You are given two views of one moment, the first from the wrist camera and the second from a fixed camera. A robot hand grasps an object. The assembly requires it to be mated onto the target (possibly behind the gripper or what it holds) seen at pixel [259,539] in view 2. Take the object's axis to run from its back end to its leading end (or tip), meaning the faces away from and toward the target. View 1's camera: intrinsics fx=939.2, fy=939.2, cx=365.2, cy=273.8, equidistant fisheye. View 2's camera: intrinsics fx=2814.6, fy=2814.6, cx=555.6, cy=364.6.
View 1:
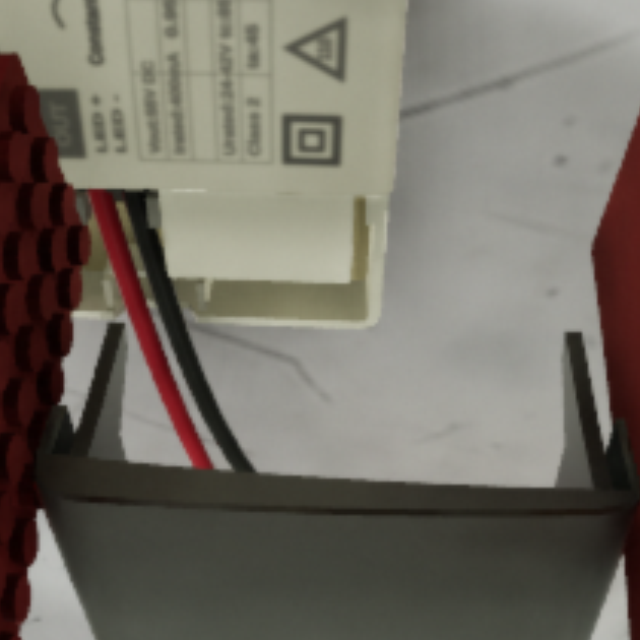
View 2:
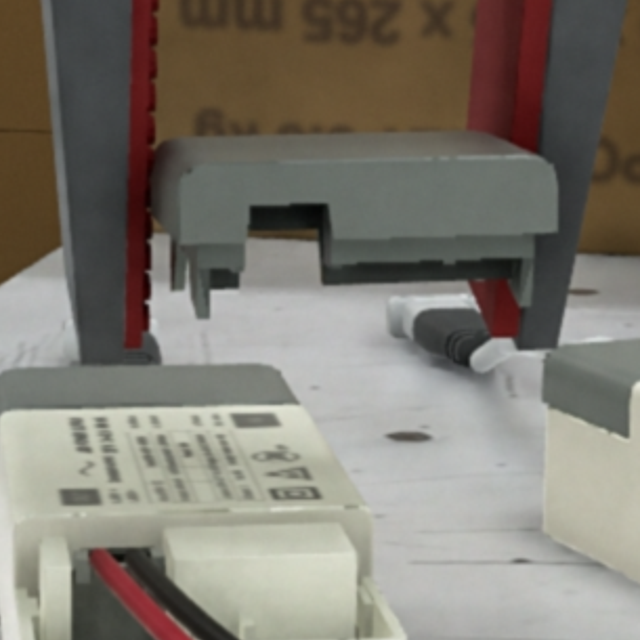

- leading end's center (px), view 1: (344, 428)
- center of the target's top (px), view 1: (257, 234)
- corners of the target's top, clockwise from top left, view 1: (156, 180), (356, 184), (353, 285), (168, 280)
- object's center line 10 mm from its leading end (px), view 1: (339, 526)
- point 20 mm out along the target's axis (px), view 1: (236, 371)
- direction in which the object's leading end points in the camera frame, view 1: [0.02, -0.61, 0.79]
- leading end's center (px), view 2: (347, 302)
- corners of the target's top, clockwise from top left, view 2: (162, 527), (340, 521), (359, 552), (174, 558)
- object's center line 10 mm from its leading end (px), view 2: (346, 210)
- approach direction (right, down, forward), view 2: [-0.03, 0.98, 0.20]
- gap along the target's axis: 26 mm
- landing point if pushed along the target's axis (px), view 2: (344, 536)
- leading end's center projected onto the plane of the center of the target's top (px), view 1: (348, 236)
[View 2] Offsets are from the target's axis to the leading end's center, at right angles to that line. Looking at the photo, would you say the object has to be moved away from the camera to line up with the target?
No
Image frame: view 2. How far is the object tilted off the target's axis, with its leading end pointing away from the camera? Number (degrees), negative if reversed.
-1
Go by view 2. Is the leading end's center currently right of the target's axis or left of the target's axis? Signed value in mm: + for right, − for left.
9
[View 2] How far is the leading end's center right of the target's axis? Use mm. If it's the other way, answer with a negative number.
9
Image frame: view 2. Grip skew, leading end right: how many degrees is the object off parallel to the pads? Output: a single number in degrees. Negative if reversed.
0
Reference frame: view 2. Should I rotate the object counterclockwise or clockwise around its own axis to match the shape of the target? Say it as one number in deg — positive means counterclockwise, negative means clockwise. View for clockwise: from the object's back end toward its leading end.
-1
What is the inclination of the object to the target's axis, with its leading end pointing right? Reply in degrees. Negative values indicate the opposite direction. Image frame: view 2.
1
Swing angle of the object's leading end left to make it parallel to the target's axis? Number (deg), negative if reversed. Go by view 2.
1
